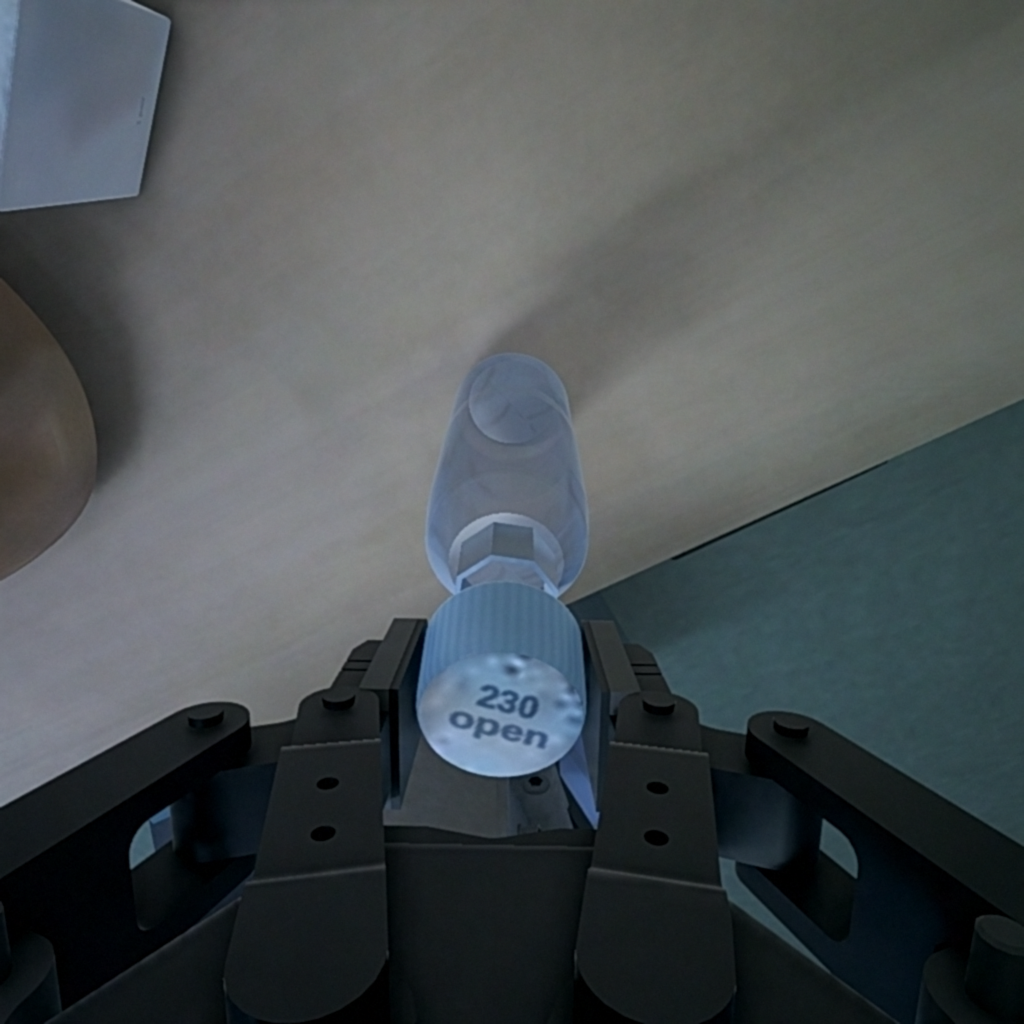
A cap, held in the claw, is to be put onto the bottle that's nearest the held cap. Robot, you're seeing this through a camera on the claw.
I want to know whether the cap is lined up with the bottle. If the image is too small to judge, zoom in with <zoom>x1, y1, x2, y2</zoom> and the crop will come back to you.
<zoom>380, 450, 710, 780</zoom>
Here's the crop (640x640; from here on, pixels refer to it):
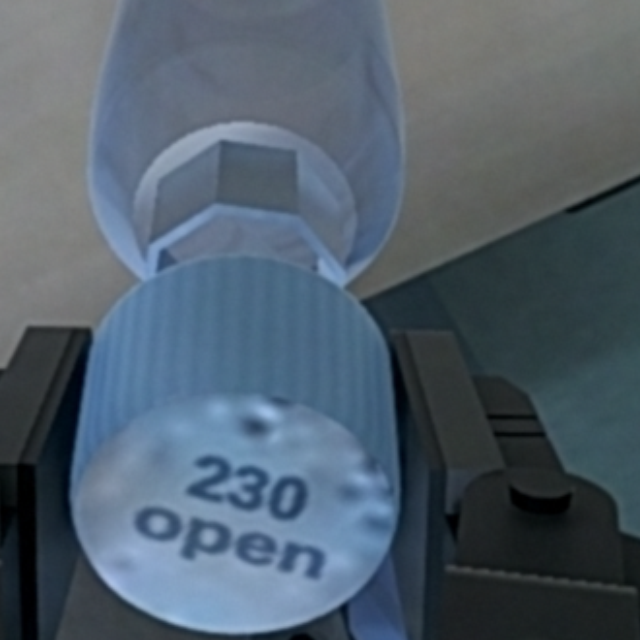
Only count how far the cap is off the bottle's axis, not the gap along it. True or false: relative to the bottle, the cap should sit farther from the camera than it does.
True
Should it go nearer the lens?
No
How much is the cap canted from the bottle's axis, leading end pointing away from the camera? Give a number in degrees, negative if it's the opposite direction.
-1
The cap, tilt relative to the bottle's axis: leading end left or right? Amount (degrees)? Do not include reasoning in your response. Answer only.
0°
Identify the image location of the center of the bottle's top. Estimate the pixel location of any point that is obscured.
(241,294)
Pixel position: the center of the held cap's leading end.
(239,377)
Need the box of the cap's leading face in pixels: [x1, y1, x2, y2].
[88, 249, 391, 492]
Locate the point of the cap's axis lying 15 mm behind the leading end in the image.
(236,468)
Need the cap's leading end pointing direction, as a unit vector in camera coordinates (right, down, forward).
[0.01, -0.46, 0.89]
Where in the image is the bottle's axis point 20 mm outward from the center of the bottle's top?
(238,385)
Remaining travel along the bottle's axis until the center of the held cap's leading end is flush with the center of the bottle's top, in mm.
31.3 mm
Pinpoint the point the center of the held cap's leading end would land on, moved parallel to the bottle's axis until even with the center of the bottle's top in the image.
(244,233)
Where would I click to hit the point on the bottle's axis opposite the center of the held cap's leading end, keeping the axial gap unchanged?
(236,445)
